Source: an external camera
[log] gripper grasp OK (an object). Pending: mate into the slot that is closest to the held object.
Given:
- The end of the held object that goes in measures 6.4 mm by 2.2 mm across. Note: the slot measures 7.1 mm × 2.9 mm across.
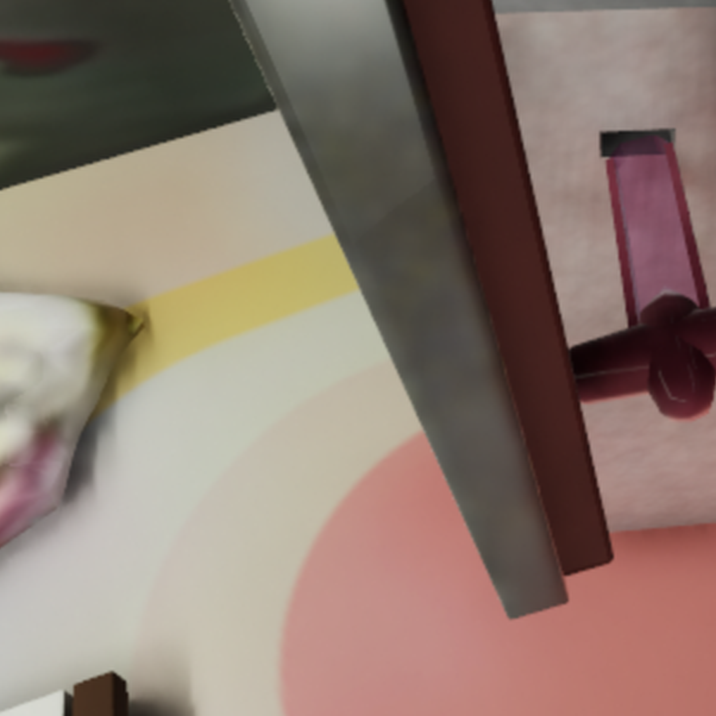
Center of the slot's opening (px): (637, 143)
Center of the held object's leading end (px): (639, 147)
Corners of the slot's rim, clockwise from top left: (599, 131), (675, 128), (674, 153), (600, 157)
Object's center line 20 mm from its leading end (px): (667, 299)
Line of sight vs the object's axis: 36 degrees
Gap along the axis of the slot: 0.8 mm
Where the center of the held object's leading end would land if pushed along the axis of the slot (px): (638, 142)
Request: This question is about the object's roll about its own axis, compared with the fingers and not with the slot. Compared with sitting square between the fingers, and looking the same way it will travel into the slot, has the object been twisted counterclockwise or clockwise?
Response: counterclockwise
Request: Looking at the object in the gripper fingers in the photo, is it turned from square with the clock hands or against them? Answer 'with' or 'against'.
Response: against
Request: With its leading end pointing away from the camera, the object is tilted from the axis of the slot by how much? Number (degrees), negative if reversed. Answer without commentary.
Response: 0
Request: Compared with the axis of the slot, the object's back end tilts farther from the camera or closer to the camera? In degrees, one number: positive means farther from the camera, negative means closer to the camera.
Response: 0
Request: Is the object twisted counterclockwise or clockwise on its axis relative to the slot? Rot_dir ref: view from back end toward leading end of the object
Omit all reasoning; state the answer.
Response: Counterclockwise
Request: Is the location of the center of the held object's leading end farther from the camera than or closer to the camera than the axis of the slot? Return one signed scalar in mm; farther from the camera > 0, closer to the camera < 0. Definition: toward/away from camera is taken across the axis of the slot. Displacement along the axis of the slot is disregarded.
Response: -0.1
